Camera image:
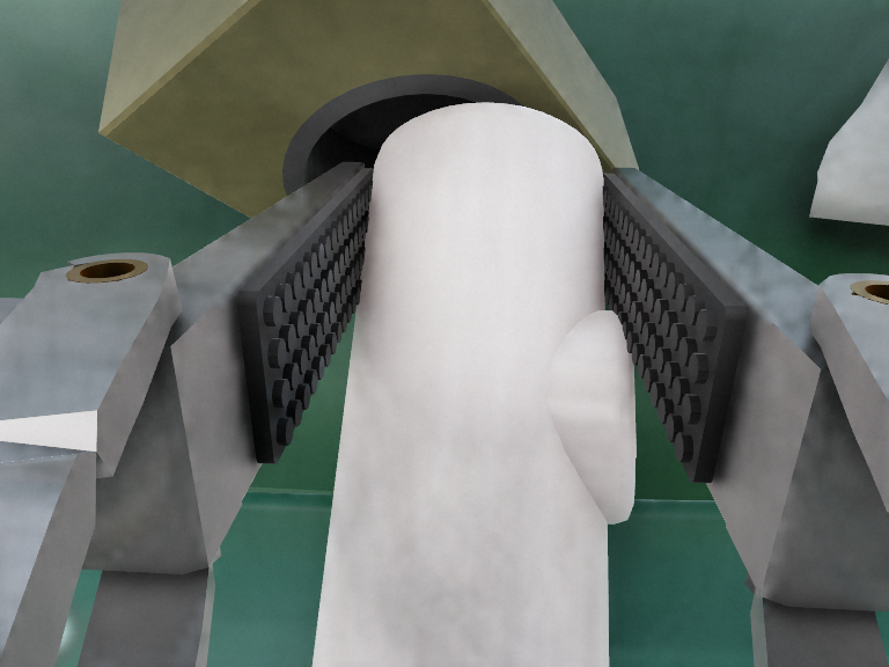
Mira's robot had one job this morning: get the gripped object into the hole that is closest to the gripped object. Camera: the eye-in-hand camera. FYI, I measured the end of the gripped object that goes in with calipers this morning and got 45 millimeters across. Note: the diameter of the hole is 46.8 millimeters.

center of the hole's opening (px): (417, 180)
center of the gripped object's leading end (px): (487, 169)
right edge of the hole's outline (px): (527, 163)
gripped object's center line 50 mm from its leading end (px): (473, 413)
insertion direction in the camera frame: [-0.11, -0.88, 0.46]
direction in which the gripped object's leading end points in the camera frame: [0.07, -0.94, 0.33]
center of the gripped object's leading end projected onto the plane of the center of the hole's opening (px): (484, 152)
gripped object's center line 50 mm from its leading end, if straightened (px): (530, 400)
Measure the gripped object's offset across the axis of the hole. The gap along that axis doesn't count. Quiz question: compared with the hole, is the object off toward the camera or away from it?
Toward it
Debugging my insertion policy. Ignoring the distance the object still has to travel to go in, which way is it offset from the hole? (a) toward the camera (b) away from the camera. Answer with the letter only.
a
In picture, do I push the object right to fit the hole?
No
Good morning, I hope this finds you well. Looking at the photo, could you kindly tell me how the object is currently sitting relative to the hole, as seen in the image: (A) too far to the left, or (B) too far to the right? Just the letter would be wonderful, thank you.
B
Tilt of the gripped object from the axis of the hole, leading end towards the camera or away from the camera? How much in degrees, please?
towards, 6.7°
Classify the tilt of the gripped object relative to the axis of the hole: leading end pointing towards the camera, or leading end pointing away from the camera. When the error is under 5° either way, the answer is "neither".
towards
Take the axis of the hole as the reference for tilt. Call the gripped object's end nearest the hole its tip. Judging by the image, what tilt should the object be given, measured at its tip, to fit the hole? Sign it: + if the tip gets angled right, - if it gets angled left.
-11.2°
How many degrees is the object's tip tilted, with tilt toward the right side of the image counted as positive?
11.2°
